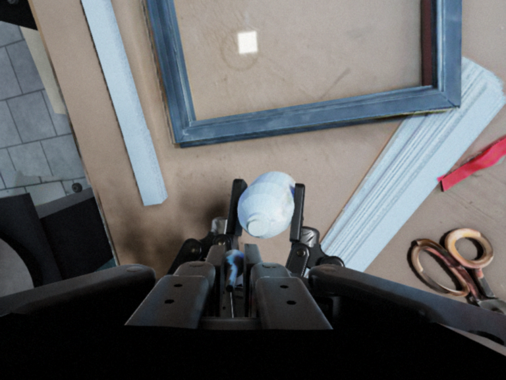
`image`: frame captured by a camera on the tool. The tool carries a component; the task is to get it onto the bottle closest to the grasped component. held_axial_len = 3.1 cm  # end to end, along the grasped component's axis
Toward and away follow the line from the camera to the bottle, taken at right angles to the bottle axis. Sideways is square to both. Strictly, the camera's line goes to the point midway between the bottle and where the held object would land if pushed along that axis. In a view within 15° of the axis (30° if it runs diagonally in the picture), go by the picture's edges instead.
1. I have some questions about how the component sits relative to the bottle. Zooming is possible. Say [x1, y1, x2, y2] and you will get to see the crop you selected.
[160, 190, 310, 340]
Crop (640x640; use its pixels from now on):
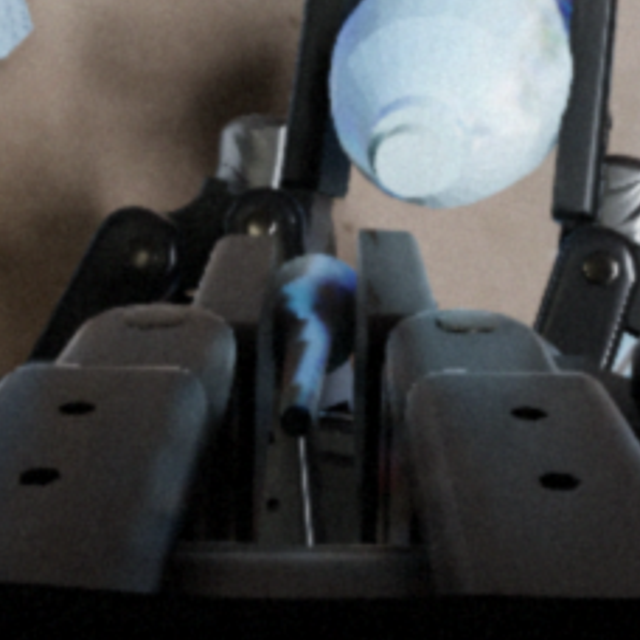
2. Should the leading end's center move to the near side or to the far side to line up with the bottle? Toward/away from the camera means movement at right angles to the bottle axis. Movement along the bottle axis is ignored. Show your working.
Leading end at (314, 310), bottle at (408, 165)
Gap along the axis ≈ 24.9 mm
Pushed straight on, it lands at (364, 217)
Its miss has a component of 66.4 px to the far side
Scale that way ≈ 6.85 px/mm
Offset = 66.4 / 6.85 = 9.7 mm
Final answer: Near side
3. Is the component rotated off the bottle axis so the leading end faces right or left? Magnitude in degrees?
5 degrees left
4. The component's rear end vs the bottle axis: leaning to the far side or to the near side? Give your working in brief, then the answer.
Leading end at (314, 310)
30 mm back along its center line: (295, 408)
If it were straight, that would be at (227, 472)
The difference has a component of 78.3 px to the near side
At about 9.05 px/mm, that's 78.3 / 9.05 = 8.7 mm
Its rear end leans asin(8.7 / 30) = 17° that way, so its leading end points to the far side
Final answer: Near side
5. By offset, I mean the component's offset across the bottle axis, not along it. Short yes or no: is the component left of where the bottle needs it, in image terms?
Yes
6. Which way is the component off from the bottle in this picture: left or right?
left
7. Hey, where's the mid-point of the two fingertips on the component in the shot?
(314, 327)
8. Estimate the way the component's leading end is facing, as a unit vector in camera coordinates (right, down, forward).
[-0.01, -0.05, 1.00]
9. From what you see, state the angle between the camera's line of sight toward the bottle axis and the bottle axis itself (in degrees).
26
